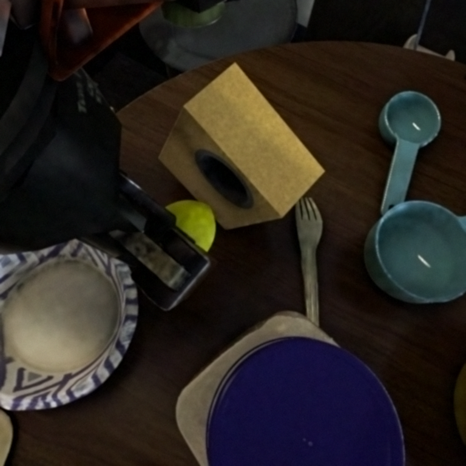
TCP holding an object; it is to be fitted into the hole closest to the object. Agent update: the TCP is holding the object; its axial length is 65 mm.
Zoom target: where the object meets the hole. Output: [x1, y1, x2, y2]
[180, 130, 300, 250]
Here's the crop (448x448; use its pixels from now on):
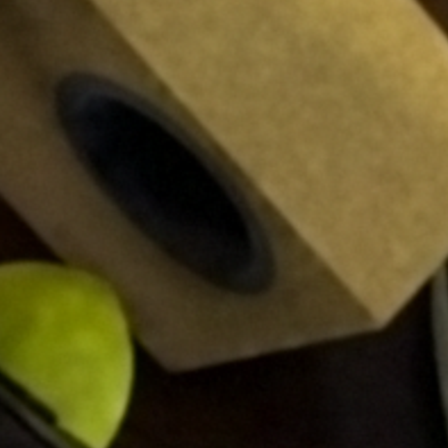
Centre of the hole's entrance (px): (161, 188)
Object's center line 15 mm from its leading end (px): (56, 336)
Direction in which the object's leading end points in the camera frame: [0.66, -0.71, 0.26]
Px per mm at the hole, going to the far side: 1.8
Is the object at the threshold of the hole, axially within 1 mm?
No
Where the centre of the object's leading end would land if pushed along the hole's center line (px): (176, 217)
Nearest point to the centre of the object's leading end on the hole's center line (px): (91, 257)
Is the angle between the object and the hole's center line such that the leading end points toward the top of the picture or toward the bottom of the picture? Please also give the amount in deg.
Up, 1°
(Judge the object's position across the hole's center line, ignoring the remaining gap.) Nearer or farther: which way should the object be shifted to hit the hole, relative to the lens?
Nearer
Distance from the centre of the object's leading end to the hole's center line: 8 mm
